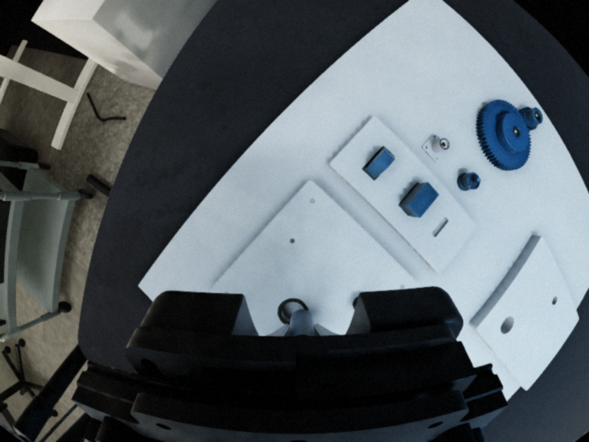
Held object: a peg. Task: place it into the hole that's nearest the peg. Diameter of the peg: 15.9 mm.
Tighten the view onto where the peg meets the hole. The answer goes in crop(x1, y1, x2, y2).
crop(270, 260, 370, 360)
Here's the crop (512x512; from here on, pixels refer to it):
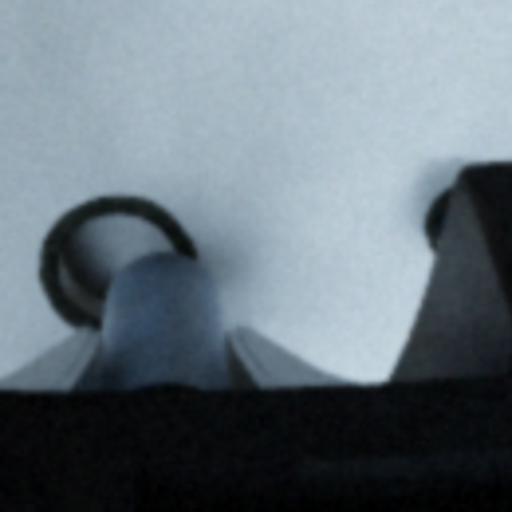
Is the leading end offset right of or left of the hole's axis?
Right
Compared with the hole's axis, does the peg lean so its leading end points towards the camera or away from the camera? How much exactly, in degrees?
6° away
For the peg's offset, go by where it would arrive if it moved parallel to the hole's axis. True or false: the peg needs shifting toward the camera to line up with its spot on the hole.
True
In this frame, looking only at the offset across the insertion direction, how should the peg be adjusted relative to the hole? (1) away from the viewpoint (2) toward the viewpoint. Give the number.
2
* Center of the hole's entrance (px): [118, 270]
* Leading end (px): [164, 305]
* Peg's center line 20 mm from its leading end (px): [164, 356]
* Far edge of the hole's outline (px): [116, 325]
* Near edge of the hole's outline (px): [120, 213]
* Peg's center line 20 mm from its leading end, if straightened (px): [163, 370]
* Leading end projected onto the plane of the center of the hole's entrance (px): [164, 294]
